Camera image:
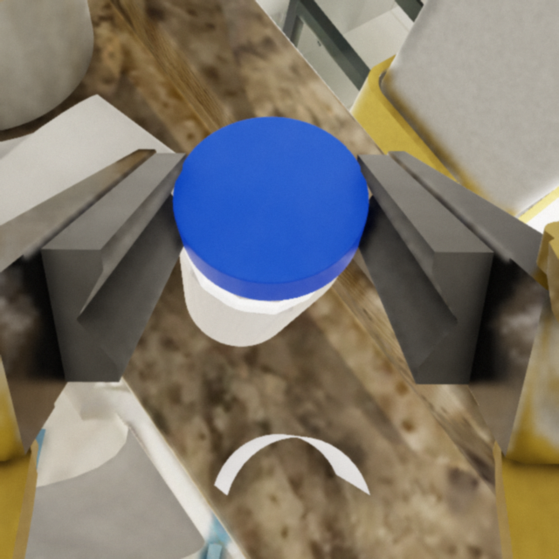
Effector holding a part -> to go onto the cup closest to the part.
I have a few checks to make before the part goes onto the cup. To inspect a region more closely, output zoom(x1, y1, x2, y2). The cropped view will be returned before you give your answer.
zoom(110, 70, 420, 380)
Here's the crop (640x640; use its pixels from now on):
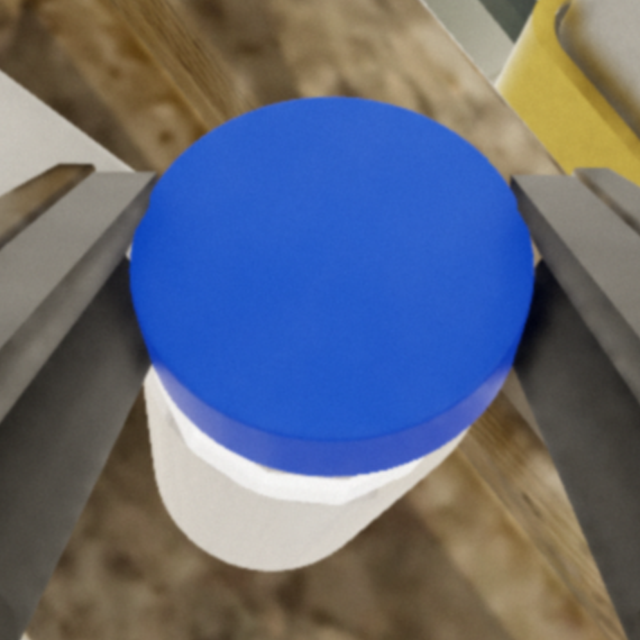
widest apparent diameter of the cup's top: 314 px
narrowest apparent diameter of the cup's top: 284 px
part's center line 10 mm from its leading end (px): (332, 254)
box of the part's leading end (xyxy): [143, 148, 520, 476]

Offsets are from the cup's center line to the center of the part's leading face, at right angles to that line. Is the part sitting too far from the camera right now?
Yes

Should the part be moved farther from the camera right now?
No

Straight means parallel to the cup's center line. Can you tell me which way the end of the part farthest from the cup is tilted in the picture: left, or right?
Left

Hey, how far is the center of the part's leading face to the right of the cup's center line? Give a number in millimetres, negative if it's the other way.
0.1
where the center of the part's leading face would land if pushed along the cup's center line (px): (325, 320)
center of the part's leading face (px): (332, 300)
